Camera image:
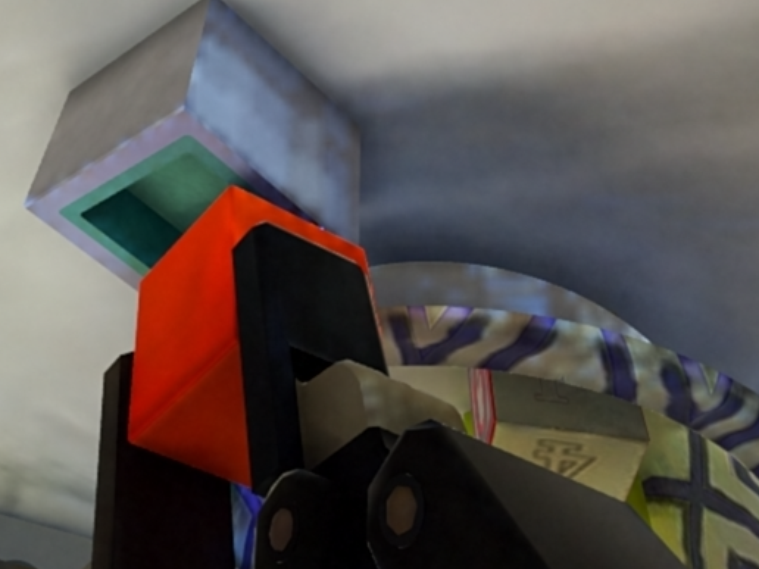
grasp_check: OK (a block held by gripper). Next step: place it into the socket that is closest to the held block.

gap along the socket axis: 6 mm

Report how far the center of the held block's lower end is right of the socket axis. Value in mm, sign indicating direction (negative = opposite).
+12

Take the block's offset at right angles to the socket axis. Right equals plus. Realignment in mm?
-12 mm
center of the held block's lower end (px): (250, 264)
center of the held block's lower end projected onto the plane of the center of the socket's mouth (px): (253, 236)

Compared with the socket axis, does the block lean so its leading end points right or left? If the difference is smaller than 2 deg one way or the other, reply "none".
left

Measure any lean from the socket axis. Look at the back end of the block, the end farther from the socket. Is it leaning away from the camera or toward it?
Toward it

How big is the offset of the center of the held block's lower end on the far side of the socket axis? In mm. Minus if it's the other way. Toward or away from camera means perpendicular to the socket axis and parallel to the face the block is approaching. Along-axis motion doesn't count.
-2

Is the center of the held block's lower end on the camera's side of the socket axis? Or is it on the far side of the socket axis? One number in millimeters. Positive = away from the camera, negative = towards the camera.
-2
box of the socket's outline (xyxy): [78, 150, 302, 297]

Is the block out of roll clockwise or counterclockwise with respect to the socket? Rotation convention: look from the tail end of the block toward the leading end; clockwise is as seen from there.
counterclockwise
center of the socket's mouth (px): (188, 229)
